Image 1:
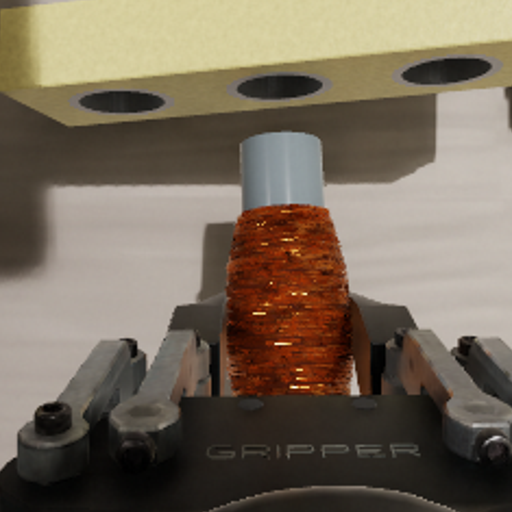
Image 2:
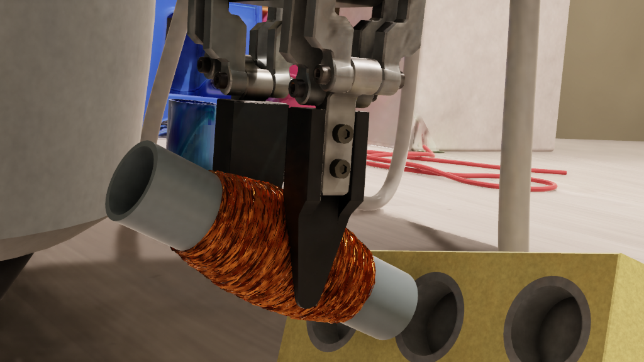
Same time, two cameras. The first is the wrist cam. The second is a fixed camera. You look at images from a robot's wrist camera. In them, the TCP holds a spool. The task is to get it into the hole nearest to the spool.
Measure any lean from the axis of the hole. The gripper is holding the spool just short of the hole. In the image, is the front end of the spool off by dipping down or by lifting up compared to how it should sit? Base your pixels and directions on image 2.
down
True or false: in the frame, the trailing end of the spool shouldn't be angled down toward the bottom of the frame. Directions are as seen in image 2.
False
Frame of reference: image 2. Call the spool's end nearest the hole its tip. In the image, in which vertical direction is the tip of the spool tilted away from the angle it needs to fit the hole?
Down
